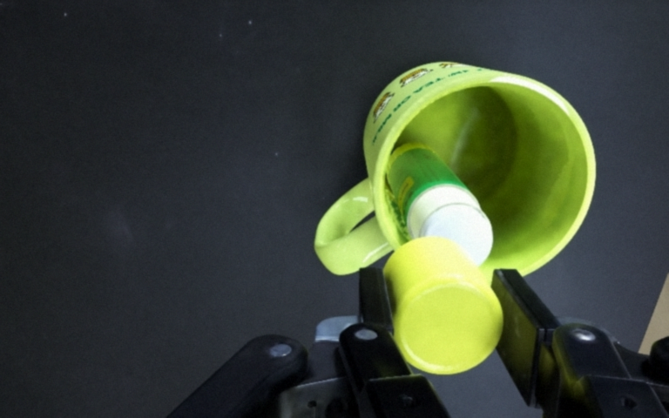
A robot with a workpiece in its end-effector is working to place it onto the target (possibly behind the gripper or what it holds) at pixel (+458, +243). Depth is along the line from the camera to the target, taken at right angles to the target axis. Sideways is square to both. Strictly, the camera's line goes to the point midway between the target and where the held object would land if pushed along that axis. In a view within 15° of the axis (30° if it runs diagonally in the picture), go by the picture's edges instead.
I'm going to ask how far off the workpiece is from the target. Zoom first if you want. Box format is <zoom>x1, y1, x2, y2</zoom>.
<zoom>310, 170, 530, 390</zoom>
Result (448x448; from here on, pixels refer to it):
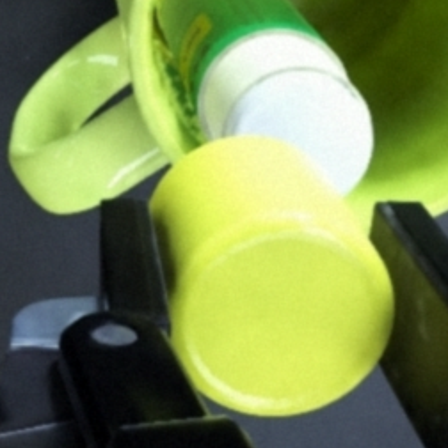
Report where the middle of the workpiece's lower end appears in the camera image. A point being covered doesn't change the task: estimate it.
[243, 227]
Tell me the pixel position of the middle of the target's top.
[302, 148]
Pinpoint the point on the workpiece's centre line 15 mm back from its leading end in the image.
[261, 271]
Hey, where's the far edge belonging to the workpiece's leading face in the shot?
[283, 306]
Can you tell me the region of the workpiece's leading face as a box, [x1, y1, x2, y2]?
[144, 135, 342, 315]
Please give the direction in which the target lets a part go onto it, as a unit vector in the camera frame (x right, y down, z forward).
[-0.01, -0.31, 0.95]
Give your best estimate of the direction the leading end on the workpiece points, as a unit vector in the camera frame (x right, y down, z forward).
[-0.01, -0.29, 0.96]
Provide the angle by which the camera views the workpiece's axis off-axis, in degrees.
26
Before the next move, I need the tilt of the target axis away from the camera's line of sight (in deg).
25
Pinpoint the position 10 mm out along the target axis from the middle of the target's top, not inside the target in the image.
[315, 171]
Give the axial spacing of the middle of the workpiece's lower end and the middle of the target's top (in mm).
22.8
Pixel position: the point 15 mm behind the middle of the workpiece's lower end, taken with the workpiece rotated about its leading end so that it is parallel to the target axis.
[260, 273]
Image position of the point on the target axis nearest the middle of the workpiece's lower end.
[334, 203]
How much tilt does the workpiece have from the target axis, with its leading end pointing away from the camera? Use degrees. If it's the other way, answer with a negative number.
1
